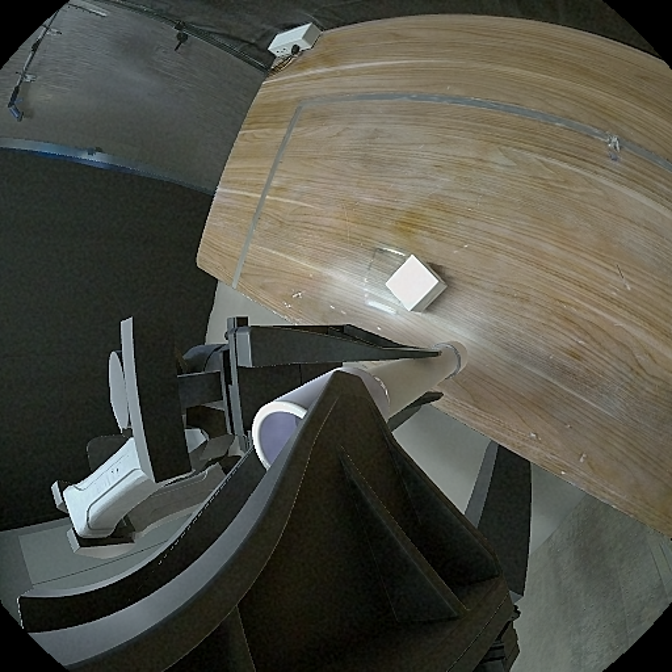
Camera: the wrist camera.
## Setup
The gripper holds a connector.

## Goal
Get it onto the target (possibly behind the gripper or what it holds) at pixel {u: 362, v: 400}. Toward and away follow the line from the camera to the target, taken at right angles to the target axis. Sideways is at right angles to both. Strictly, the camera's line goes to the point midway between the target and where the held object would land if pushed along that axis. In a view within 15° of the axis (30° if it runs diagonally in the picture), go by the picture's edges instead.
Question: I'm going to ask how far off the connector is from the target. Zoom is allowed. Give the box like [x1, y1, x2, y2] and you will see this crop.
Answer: [270, 320, 410, 460]
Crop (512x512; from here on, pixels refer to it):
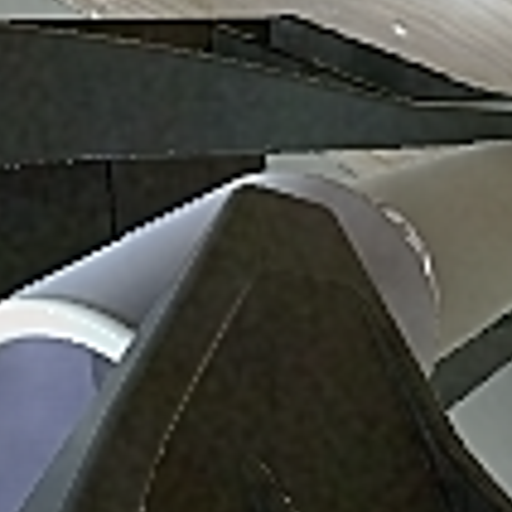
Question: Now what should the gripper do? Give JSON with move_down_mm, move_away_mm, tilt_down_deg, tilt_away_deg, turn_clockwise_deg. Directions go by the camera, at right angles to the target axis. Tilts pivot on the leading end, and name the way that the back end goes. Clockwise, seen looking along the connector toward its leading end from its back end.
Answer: {"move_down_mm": 0.3, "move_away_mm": 0.3, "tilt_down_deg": -9, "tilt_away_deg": 1, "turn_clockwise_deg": 0}
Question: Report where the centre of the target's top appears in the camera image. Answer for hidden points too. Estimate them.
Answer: (338, 295)
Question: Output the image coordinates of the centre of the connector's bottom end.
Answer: (303, 308)
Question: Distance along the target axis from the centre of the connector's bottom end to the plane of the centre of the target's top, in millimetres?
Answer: 8.3 mm
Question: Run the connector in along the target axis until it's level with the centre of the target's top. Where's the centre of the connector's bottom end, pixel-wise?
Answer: (338, 292)
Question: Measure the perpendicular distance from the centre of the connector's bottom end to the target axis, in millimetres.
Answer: 0.4
